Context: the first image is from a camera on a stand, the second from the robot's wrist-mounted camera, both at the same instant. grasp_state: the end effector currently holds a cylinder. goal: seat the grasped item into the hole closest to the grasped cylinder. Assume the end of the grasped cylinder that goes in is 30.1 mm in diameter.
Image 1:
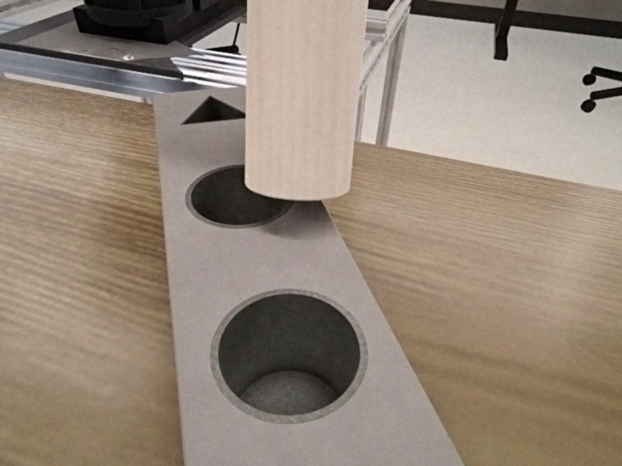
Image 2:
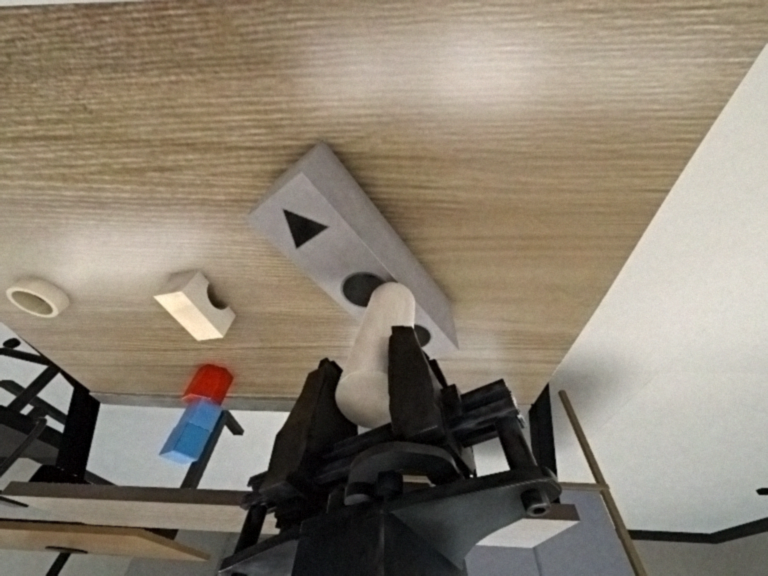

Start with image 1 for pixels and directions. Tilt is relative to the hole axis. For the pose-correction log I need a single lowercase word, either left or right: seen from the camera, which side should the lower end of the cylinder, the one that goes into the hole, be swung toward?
right
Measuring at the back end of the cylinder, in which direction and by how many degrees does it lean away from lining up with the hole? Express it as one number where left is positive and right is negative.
-3.5°
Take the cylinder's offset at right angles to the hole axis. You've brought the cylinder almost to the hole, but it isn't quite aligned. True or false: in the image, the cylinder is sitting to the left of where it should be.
False
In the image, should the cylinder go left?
Yes
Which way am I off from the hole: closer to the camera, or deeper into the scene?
Closer to the camera.
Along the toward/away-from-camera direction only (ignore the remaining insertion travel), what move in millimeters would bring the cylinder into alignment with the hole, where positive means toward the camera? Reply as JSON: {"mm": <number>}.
{"mm": -9.5}
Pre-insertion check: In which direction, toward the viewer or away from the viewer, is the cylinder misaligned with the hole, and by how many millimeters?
Toward the viewer, 9.5 mm
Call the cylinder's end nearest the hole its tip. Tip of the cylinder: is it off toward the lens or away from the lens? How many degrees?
Toward the lens, 19.5°
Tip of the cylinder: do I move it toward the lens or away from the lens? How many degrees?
Away from the lens, 19.5°
